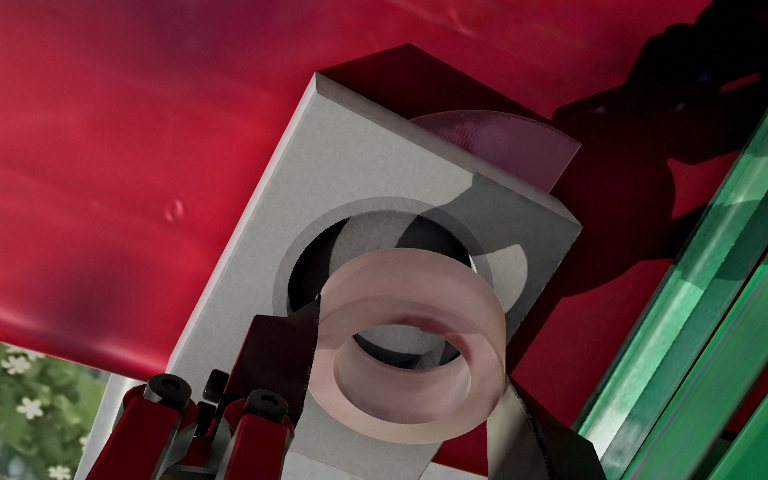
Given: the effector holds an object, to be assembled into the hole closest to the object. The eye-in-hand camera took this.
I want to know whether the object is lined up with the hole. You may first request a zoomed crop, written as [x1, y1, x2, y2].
[210, 80, 610, 480]
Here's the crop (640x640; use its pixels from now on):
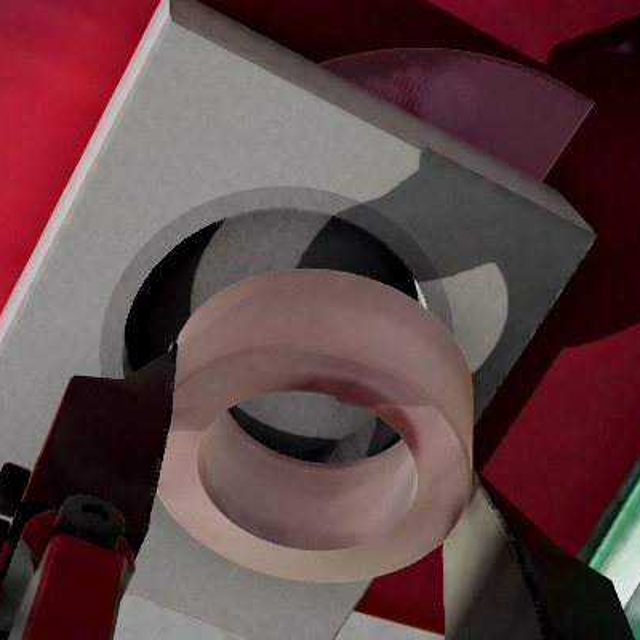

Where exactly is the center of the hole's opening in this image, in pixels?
(278, 355)

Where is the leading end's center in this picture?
(320, 389)

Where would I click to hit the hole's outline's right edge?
(430, 320)

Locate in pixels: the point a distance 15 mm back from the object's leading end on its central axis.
(307, 466)

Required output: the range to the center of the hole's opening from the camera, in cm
18.9 cm

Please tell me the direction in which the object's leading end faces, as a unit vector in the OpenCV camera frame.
[0.13, -0.58, 0.81]

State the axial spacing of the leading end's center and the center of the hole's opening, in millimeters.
11.2 mm

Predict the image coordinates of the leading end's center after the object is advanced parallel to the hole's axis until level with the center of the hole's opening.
(311, 354)

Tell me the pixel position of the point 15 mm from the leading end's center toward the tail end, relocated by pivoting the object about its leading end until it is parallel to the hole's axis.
(333, 443)

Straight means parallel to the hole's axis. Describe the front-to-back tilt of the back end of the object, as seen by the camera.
Leaning away from the camera

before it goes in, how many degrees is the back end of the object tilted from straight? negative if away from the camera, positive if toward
-11.7°

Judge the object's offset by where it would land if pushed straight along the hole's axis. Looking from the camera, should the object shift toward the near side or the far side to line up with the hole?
Near side

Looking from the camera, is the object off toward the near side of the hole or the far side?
Far side

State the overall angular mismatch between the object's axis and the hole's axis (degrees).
18.9 degrees
